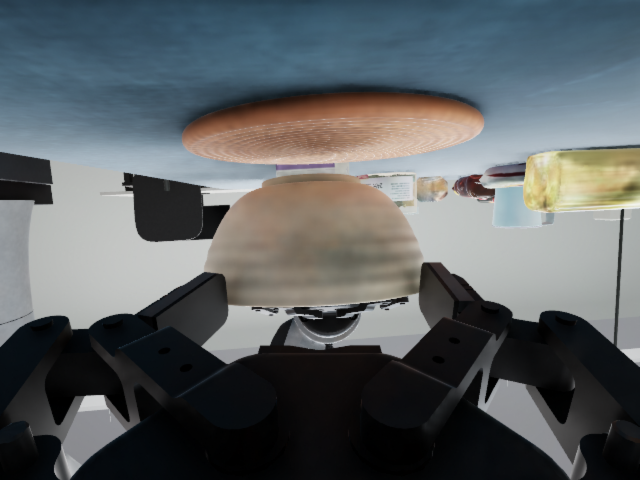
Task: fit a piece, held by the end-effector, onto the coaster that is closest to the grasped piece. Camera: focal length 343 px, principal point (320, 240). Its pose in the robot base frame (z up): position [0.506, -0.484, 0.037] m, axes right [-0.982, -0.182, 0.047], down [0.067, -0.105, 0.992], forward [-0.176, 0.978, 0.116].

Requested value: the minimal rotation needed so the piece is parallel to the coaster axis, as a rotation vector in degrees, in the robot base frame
[-7, -1, 0]

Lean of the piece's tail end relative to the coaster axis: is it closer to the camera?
yes

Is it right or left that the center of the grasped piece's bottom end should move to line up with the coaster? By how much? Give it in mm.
11.8 mm right

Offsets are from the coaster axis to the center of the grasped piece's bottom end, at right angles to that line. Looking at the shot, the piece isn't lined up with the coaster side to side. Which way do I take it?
Right

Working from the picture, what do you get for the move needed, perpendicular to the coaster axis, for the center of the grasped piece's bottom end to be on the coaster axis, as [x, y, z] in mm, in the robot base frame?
[-13.2, 5.8, 0.0]

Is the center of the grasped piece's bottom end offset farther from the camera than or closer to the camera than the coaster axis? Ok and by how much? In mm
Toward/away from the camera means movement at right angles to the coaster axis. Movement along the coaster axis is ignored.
Can't tell exactly from this view: somewhere between 20.0 mm closer and 4.0 mm closer. A closer look or another angle would help.

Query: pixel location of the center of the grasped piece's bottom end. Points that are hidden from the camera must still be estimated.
(311, 182)

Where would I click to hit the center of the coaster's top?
(330, 149)

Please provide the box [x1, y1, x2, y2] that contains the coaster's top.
[187, 116, 479, 164]

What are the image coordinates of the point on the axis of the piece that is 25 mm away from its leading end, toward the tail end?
(313, 228)

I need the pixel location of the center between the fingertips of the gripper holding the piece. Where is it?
(320, 277)

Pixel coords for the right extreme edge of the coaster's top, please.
(468, 142)

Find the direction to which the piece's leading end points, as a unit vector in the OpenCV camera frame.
[-0.05, -1.00, 0.00]

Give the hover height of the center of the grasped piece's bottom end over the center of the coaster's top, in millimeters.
18.2

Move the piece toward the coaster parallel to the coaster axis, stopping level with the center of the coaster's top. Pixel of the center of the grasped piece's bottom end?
(309, 148)

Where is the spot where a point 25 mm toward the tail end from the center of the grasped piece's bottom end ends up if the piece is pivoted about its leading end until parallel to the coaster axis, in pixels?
(313, 228)

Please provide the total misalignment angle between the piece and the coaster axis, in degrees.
7
